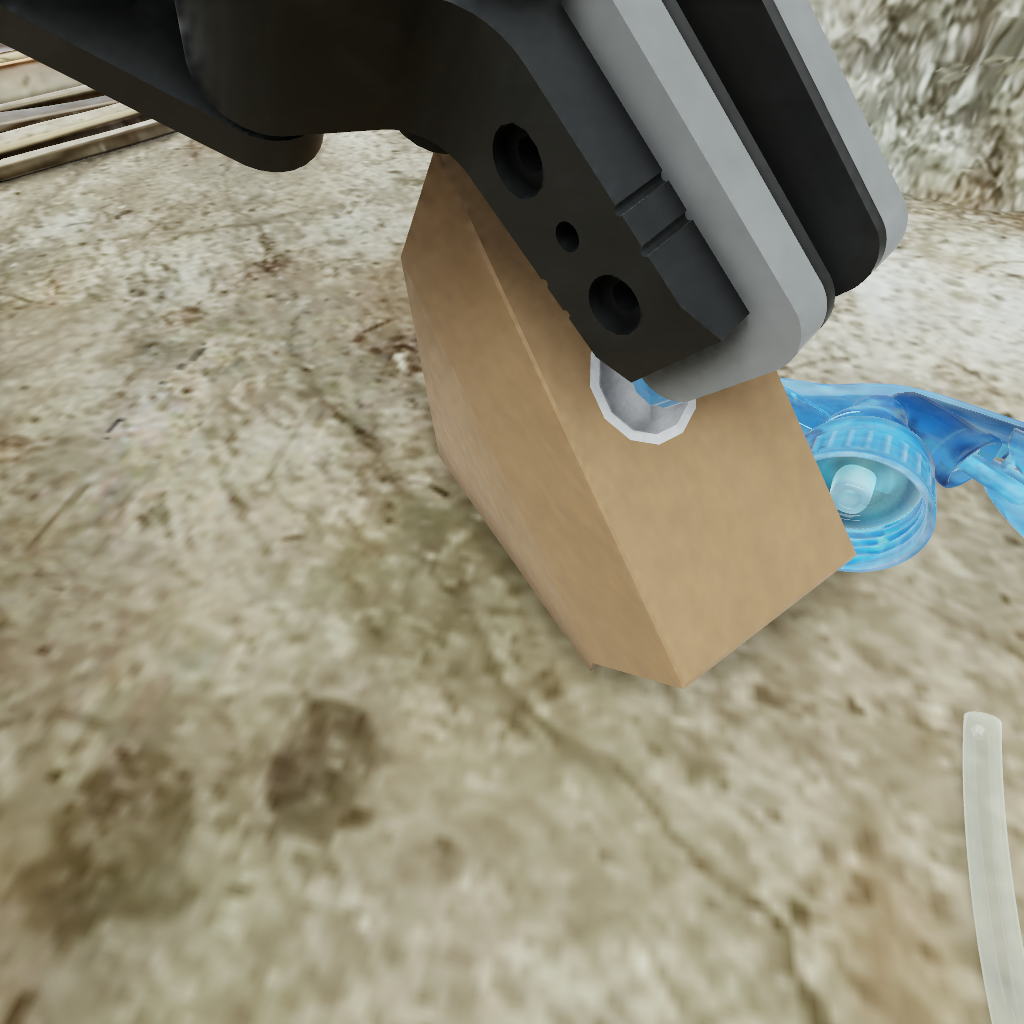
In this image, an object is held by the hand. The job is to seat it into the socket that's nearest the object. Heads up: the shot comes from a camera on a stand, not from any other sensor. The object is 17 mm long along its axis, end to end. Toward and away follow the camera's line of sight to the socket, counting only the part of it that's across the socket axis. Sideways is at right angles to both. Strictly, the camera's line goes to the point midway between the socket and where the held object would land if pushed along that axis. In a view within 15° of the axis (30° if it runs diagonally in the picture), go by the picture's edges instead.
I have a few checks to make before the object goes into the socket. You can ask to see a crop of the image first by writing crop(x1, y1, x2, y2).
crop(550, 280, 770, 500)
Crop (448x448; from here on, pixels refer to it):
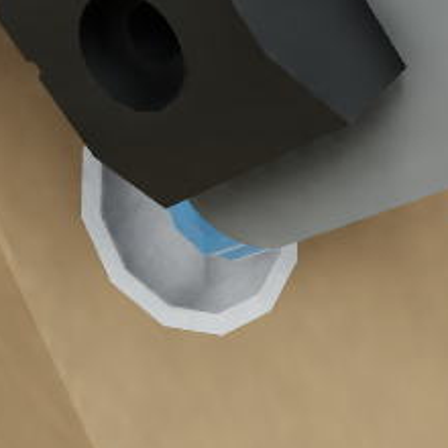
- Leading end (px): x=218, y=188
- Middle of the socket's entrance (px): x=194, y=206
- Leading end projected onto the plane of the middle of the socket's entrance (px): x=192, y=203

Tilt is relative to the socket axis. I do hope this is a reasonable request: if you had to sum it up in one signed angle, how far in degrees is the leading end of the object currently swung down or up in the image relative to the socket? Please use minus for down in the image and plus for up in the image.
+5°

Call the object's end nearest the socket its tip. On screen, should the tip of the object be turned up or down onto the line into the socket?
down
